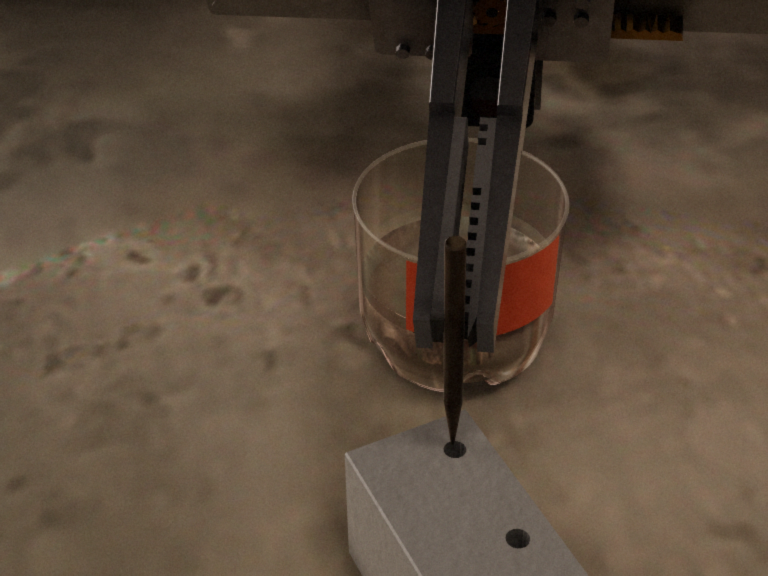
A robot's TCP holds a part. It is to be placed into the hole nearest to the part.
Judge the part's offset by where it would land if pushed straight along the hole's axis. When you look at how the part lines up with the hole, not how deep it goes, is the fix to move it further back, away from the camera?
No

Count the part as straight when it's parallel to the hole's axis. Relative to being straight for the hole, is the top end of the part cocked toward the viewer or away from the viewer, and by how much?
Toward the viewer, 5°
